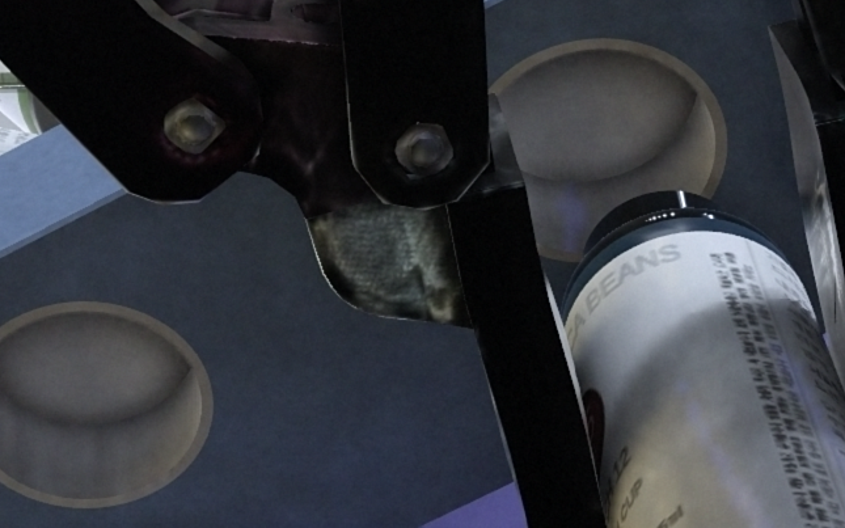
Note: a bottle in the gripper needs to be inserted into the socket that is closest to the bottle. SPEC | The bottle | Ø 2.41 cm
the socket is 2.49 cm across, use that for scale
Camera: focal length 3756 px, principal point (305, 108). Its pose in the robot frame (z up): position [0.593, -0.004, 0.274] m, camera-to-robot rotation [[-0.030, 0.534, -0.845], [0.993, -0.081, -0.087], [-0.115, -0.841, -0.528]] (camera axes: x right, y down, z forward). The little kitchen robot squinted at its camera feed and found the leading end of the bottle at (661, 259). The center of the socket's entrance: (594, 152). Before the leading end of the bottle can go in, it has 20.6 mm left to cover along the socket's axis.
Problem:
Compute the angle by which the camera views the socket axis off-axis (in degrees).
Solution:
33 deg
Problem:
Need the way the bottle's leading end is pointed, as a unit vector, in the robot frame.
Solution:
[-0.99, -0.13, -0.02]
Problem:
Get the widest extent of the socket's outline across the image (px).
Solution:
242 px
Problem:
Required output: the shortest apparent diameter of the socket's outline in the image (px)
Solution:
201 px
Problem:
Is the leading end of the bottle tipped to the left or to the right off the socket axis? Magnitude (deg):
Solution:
Left, 4 deg
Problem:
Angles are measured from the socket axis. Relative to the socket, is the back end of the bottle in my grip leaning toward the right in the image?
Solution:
Yes
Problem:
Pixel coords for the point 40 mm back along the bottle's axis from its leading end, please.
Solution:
(740, 501)
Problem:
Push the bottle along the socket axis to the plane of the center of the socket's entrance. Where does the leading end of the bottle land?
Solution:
(638, 147)
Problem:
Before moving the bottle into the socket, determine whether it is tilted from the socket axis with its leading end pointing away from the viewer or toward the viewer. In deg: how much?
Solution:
Away, 1 deg
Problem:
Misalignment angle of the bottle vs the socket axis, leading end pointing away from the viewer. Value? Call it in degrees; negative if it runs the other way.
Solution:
1
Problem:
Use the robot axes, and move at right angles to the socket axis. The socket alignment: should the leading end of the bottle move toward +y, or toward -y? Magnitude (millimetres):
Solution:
-y, 4.6 mm
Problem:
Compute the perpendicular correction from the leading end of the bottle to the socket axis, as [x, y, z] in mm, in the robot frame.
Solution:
[0.3, -4.6, 0.0]
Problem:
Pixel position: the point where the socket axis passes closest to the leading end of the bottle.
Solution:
(615, 265)
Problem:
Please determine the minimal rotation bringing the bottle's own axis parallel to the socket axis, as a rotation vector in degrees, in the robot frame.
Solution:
[0, 1, -4]
